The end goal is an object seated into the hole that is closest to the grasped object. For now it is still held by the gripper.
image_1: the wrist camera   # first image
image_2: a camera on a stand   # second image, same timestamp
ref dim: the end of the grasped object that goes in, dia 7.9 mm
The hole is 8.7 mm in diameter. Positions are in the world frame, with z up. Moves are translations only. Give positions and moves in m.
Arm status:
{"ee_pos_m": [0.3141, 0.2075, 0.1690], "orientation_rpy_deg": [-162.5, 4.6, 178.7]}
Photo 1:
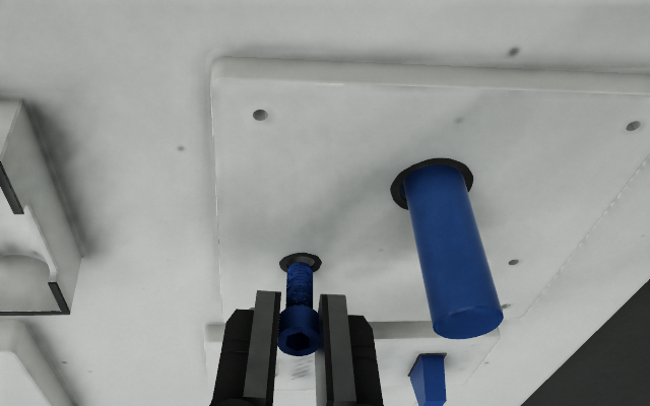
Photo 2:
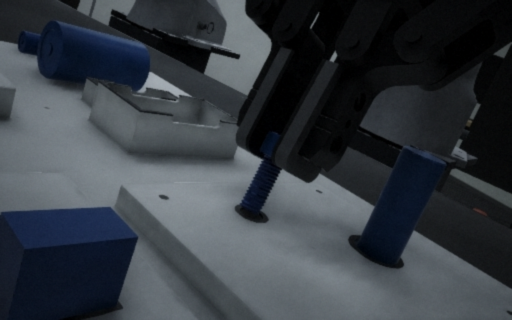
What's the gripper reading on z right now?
0.1690
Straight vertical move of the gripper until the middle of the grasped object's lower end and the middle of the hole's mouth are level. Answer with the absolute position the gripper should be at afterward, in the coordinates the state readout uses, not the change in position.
[0.3141, 0.2075, 0.1675]
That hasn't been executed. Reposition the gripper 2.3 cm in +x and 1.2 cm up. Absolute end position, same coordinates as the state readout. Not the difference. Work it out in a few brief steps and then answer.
Now at [0.3141, 0.2075, 0.1690]
Move by [0.0230, 0.0000, 0.0120]
x: 0.3141 + 0.0230 = 0.3371
y: 0.2075 + 0.0000 = 0.2075
z: 0.1690 + 0.0120 = 0.1810
So: [0.3371, 0.2075, 0.1810]
